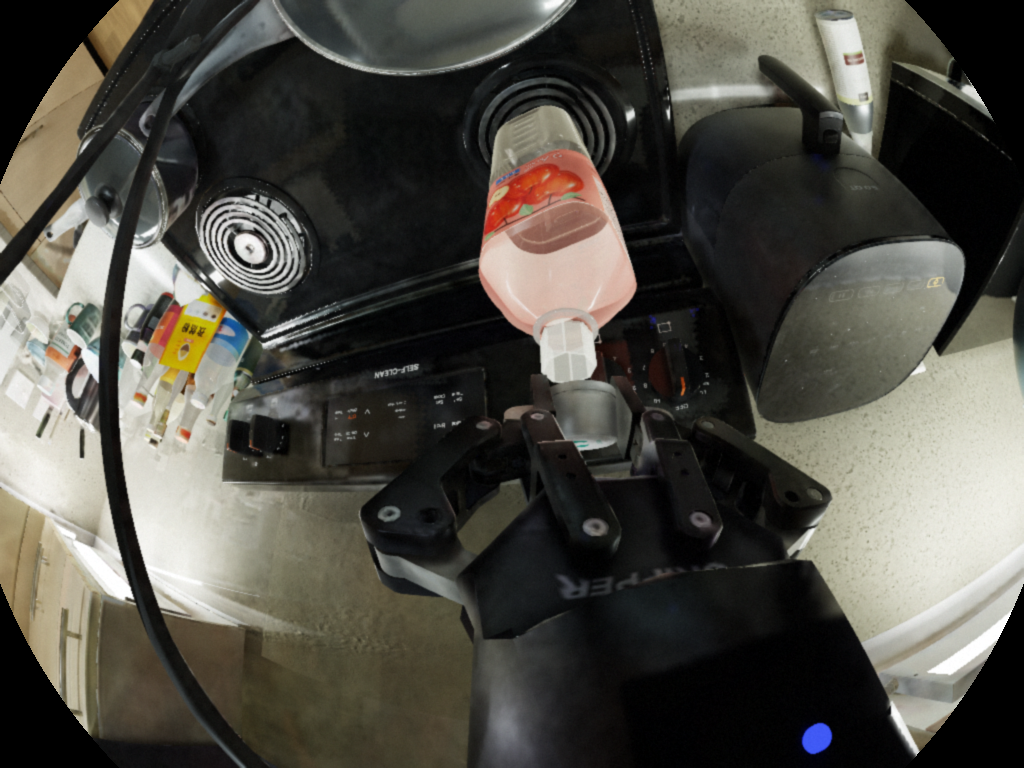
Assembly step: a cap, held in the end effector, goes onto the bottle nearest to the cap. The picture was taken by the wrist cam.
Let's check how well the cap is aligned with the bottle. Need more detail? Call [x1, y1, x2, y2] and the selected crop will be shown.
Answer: [480, 300, 650, 470]
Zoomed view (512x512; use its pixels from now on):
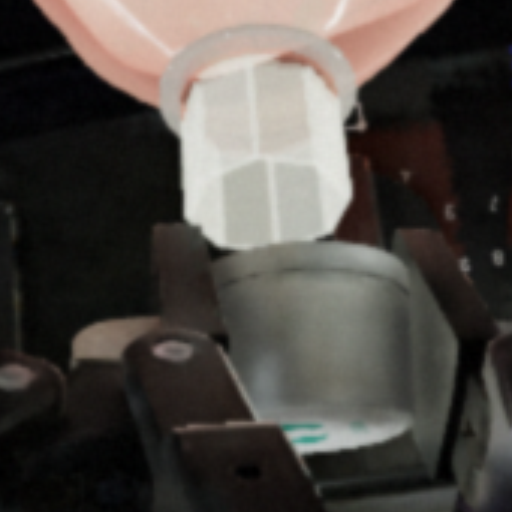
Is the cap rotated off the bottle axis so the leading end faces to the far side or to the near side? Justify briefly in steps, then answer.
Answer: If it were straight, the cap would be seen about 58° from end-on
It's seen about 69° from end-on
Its tail end leans 69 - 58 = 11° to the far side, so its leading end points to the near side
=> near side
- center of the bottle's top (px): (266, 207)
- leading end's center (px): (302, 279)
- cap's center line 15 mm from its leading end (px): (307, 377)
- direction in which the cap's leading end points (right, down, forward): [0.01, -0.93, 0.38]
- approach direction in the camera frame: [0.01, -0.83, 0.55]
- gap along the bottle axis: 13.8 mm
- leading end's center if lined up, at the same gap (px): (273, 282)
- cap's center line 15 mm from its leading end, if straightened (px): (310, 369)
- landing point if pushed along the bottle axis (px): (294, 203)
